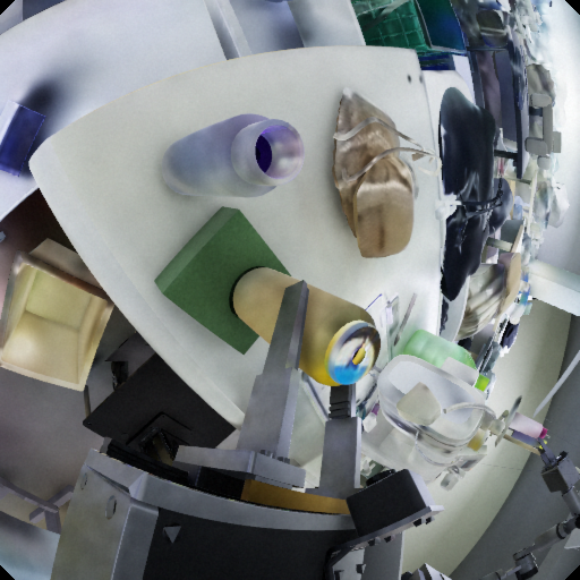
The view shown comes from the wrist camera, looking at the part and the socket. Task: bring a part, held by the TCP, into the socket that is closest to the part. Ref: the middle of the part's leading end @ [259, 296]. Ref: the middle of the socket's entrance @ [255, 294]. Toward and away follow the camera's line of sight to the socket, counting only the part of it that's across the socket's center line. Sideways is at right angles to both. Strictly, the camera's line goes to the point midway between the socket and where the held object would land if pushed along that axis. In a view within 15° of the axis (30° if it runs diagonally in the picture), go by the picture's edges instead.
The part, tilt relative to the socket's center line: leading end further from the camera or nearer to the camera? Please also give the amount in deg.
10 degrees further
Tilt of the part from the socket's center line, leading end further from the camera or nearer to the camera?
Further
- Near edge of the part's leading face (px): [237, 281]
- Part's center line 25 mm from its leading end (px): [273, 304]
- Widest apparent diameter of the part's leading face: 57 px
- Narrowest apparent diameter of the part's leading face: 50 px
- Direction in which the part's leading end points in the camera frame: [-0.51, -0.24, 0.83]
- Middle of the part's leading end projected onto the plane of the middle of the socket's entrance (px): [256, 294]
